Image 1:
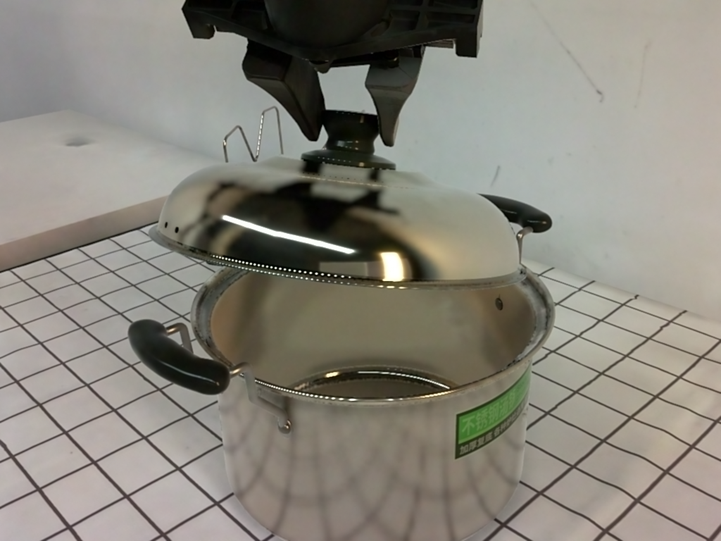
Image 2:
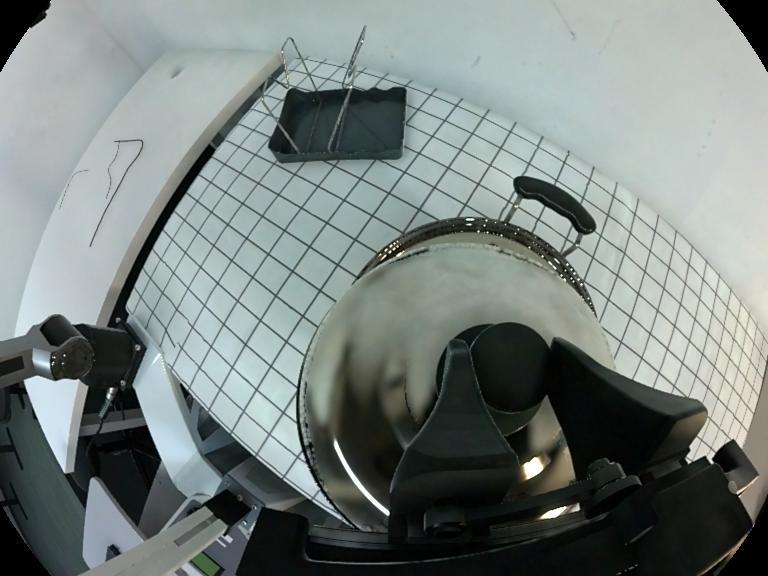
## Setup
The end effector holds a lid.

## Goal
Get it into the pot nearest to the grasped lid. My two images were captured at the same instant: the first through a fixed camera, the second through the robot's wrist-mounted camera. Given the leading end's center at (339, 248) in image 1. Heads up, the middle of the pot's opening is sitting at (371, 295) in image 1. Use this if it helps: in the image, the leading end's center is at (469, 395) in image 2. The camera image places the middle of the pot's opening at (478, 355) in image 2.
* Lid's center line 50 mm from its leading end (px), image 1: (348, 162)
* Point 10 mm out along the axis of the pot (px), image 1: (371, 281)
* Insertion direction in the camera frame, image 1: [0.02, 0.90, 0.43]
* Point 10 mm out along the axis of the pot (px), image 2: (480, 355)
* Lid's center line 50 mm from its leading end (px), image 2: (494, 381)
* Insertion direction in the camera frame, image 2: [0.11, 0.20, 0.97]
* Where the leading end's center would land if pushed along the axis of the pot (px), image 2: (460, 387)
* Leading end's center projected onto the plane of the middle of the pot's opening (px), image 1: (341, 311)
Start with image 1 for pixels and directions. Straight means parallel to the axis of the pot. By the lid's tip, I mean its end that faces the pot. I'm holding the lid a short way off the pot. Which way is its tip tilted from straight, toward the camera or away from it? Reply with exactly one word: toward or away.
toward
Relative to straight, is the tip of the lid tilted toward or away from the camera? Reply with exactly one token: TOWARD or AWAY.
TOWARD
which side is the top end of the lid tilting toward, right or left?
right
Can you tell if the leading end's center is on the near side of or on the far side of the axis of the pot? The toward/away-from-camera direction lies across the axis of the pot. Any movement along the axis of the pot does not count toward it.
Near side
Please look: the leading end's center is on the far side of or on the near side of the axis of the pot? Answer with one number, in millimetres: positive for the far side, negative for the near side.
-20.2
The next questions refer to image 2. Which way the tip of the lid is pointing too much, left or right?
It points too much to the left.
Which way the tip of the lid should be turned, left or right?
It should be turned to the right.
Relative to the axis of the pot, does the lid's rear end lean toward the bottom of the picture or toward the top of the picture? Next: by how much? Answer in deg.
Up, 16°
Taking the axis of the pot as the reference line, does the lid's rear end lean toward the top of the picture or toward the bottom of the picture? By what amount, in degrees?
Up, 16°
